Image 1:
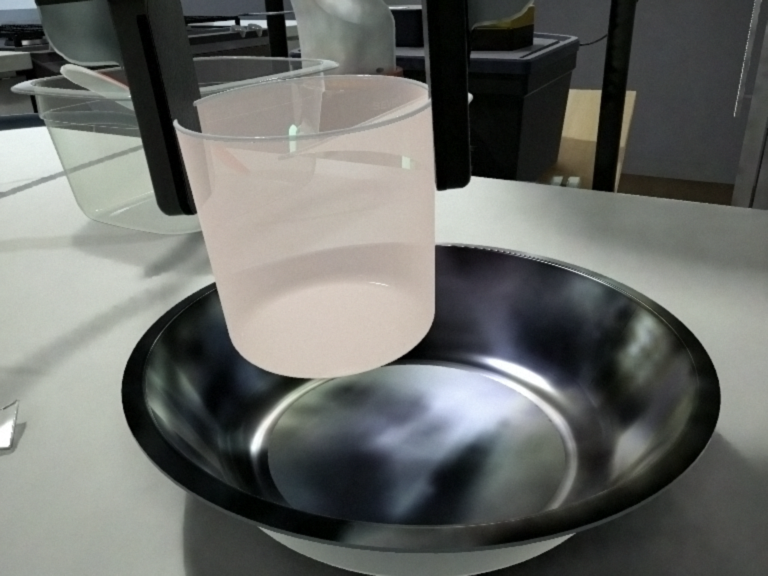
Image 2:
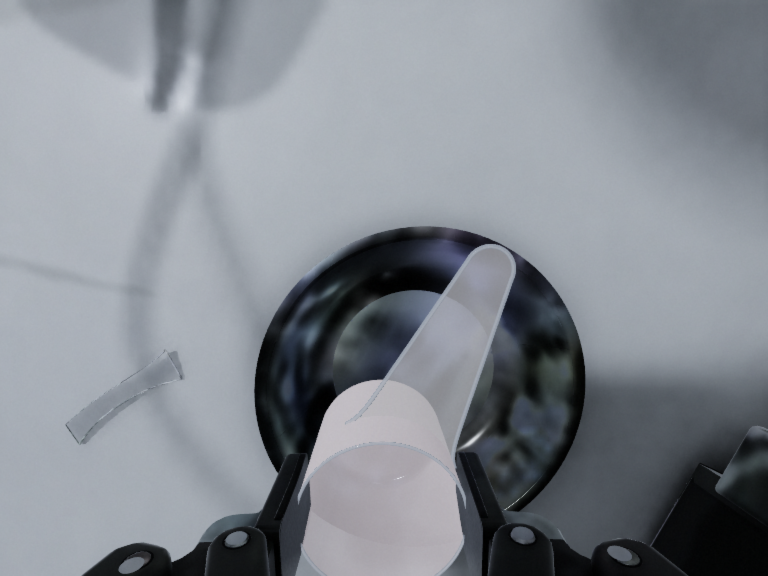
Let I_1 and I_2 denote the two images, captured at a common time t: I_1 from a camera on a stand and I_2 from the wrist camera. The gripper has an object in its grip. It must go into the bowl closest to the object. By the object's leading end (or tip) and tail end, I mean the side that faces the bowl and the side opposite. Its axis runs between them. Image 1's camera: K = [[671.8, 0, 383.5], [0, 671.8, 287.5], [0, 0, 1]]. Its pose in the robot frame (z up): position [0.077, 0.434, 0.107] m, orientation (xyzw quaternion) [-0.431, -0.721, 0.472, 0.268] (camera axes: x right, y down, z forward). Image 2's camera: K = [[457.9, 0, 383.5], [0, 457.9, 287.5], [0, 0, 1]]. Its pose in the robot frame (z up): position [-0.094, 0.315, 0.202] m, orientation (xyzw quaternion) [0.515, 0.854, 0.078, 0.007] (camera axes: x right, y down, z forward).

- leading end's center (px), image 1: (333, 324)
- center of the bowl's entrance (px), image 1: (415, 336)
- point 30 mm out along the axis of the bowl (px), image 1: (414, 215)
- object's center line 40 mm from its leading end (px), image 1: (310, 144)
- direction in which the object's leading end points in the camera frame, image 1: [0.07, 0.88, 0.47]
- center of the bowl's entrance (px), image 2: (424, 394)
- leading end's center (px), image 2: (380, 431)
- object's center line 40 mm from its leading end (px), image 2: (381, 502)
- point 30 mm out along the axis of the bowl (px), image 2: (438, 427)
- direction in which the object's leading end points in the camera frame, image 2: [-0.01, -0.21, 0.98]
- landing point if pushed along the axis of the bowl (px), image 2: (379, 421)
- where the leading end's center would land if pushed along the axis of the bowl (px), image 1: (335, 360)
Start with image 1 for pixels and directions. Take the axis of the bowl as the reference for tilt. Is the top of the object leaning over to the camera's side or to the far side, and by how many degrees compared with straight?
To the camera's side, 4 degrees.
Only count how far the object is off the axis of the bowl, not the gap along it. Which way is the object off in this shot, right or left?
It's off to the left.
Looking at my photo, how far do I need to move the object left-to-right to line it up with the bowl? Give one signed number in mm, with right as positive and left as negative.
+18.3 mm
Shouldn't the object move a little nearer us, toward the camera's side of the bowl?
No
